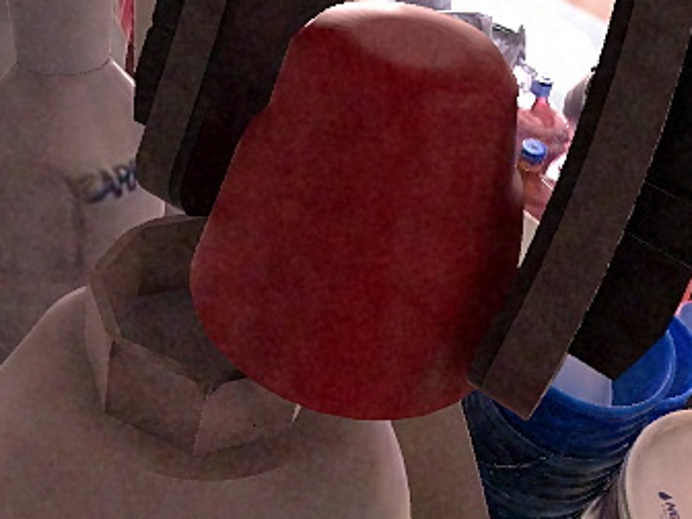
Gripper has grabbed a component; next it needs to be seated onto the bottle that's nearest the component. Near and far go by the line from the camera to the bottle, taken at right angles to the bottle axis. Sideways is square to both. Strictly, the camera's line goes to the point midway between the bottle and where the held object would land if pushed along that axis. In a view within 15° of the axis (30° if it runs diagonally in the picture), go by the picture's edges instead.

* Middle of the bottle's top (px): (216, 285)
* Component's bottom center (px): (351, 292)
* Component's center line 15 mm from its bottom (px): (383, 170)
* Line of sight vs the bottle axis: 49°
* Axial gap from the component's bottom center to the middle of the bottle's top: 2.9 mm
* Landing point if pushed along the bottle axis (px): (345, 312)
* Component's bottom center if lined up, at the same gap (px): (219, 265)
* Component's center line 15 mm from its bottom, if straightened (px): (383, 169)

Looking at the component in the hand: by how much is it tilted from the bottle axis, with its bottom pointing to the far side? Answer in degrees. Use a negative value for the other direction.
+1
